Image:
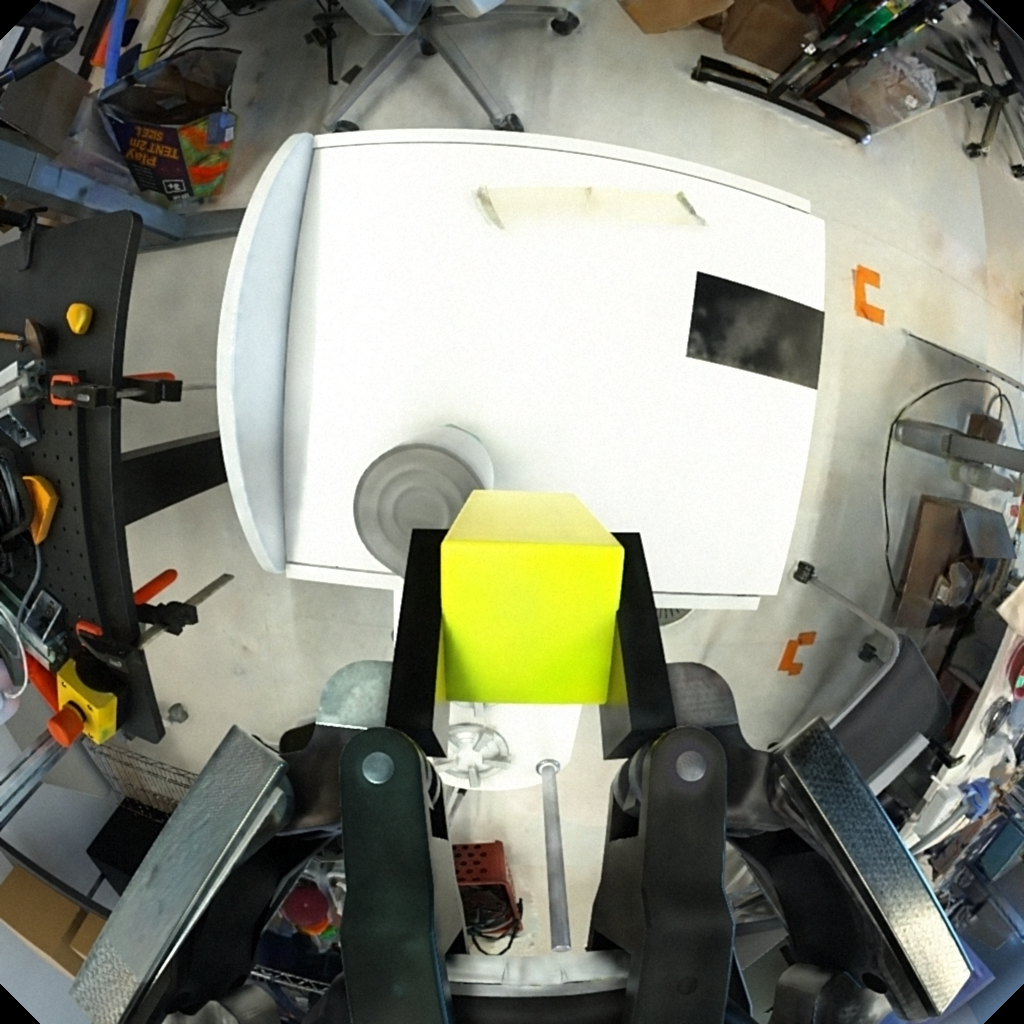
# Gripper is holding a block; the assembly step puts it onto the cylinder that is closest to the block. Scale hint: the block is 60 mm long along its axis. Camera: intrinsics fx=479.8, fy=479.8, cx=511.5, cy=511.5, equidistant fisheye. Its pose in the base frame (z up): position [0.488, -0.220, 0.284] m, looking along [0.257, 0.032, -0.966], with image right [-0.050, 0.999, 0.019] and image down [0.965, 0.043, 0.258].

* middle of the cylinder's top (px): (418, 516)
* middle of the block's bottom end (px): (522, 542)
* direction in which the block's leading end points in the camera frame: [0.00, -0.18, 0.98]
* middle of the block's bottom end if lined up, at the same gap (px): (412, 527)
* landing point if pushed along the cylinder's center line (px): (520, 530)
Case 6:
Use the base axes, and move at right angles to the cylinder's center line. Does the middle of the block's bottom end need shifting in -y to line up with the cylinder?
yes
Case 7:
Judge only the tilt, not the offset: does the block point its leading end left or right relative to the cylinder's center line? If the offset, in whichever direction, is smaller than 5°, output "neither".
neither
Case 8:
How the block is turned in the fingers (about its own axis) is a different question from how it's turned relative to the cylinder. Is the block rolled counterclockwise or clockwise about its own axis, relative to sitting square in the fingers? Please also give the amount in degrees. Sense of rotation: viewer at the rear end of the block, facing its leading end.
clockwise, 1°
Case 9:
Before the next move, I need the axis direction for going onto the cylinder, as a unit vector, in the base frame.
[0.00, 0.00, -1.00]
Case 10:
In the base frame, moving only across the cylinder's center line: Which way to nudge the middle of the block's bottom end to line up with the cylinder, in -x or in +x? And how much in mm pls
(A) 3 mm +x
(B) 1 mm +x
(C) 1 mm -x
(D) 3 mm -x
D
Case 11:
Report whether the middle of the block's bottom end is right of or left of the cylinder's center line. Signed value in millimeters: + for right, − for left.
31
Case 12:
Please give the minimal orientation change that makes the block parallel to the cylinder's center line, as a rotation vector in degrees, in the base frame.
[-1, 5, 0]
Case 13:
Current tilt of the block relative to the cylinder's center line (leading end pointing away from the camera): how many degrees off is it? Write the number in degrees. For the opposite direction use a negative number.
4
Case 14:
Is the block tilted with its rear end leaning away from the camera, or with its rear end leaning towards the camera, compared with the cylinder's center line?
towards
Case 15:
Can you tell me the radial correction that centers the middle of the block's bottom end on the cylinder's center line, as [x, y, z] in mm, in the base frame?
[-3.0, -31.4, 0.0]
